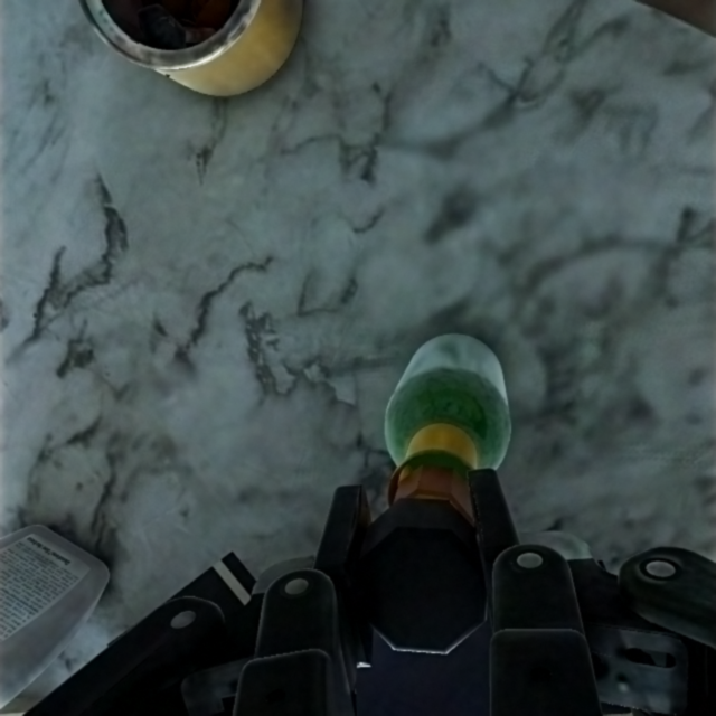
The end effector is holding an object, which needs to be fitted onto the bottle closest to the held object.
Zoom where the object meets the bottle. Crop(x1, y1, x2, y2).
crop(290, 420, 520, 650)
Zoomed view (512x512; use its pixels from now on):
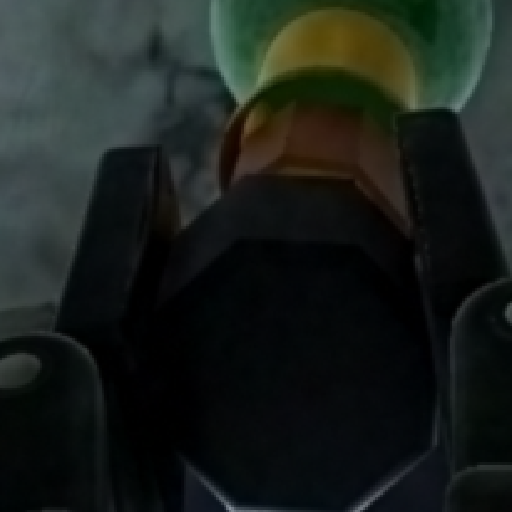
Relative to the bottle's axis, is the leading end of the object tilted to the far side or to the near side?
far side
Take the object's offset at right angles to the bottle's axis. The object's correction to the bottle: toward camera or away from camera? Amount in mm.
Away from camera, 3.1 mm.
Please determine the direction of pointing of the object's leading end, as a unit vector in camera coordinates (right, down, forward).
[0.10, -0.10, 0.99]
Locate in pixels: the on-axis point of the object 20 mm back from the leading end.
(294, 379)
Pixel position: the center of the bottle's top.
(312, 242)
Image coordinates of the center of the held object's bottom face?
(294, 289)
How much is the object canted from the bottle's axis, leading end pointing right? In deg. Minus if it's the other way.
-4
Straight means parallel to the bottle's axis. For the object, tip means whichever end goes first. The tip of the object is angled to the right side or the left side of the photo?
It is angled to the left side.
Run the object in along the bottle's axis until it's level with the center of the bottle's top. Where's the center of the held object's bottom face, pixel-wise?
(307, 215)
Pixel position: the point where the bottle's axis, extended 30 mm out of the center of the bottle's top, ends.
(289, 383)
